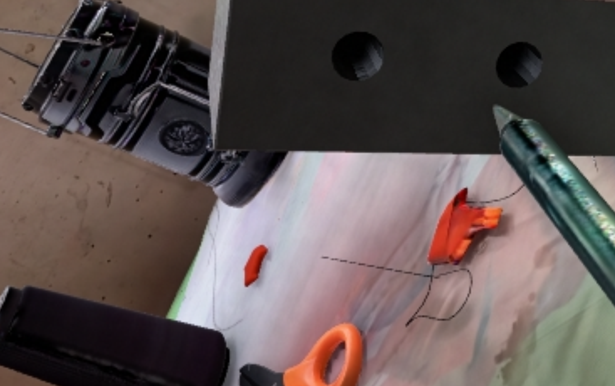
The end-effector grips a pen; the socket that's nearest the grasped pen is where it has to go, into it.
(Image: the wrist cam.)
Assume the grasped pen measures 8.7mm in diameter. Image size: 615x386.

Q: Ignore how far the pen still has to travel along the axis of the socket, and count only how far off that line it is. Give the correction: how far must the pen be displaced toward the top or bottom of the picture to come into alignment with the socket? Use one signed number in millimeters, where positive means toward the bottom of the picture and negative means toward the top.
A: -2.3 mm
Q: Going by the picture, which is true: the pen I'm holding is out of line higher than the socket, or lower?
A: lower
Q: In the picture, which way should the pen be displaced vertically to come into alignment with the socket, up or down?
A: Up
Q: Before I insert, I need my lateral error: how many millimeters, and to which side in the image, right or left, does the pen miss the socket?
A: 9.5 mm, left
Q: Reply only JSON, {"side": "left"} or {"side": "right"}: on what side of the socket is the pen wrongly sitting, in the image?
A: {"side": "left"}
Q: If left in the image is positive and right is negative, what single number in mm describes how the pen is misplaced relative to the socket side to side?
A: +9.5 mm
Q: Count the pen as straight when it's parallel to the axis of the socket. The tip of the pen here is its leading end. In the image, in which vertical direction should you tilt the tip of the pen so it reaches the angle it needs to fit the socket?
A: Down
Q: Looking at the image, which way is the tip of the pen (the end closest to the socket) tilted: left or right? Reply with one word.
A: left
